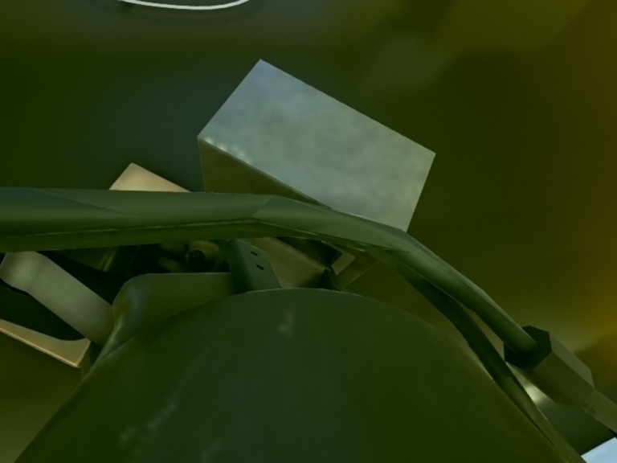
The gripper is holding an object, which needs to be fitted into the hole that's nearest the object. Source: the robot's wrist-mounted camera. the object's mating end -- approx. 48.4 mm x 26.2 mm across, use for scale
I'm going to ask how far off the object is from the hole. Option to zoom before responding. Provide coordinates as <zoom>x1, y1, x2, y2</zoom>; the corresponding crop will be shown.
<zoom>220, 130, 420, 330</zoom>
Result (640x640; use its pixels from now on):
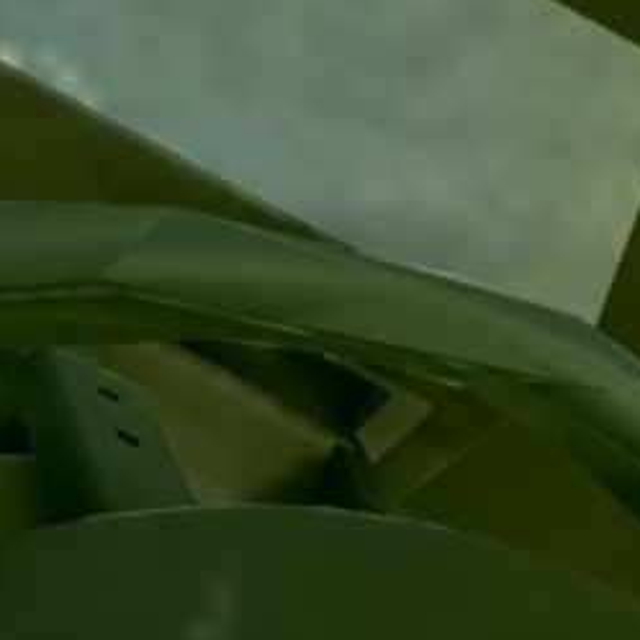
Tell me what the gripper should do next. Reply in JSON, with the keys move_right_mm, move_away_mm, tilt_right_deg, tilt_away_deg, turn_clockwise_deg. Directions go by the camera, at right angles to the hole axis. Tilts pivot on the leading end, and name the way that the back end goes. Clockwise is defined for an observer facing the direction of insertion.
{"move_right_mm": -0.1, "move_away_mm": 7.8, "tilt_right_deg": -1, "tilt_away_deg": -3, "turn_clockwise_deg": -11}
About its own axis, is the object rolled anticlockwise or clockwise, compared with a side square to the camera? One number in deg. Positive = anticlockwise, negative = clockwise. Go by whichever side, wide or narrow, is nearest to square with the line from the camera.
-9
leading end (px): (208, 384)
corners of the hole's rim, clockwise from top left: (93, 233), (394, 393), (343, 446), (85, 309)
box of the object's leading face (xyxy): [66, 287, 362, 465]
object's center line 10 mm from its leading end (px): (180, 438)
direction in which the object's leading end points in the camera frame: [0.42, -0.83, 0.38]
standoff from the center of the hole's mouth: 1.03 cm
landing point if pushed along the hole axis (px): (236, 332)
